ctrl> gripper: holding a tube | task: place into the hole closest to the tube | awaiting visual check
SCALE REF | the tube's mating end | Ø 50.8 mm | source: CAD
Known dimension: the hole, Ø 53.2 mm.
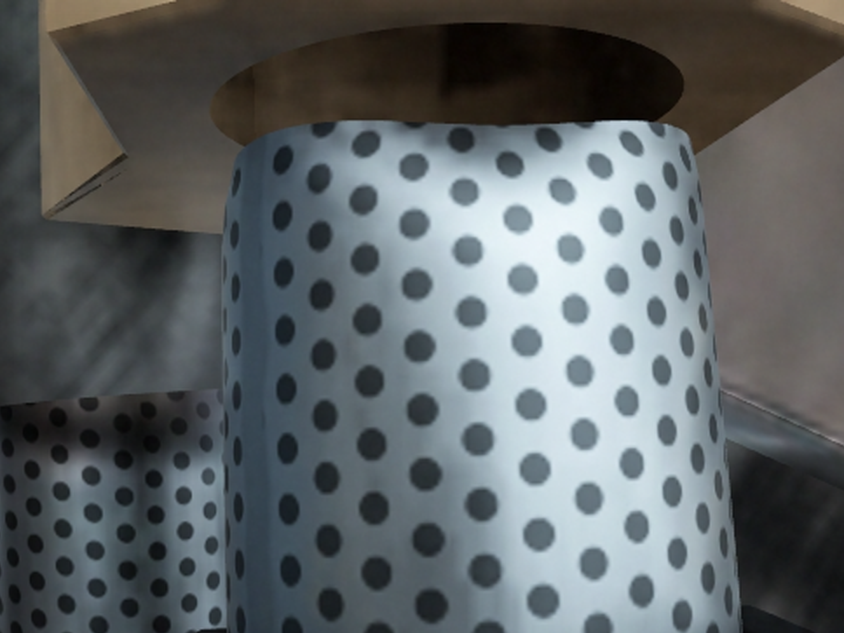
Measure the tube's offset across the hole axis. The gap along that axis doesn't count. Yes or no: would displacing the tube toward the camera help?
No
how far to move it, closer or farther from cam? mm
farther, 7 mm
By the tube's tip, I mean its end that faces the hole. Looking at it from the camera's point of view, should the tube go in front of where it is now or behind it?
behind
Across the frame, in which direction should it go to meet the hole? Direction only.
left
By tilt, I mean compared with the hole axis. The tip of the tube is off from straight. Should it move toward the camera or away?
toward
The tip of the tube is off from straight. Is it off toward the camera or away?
away
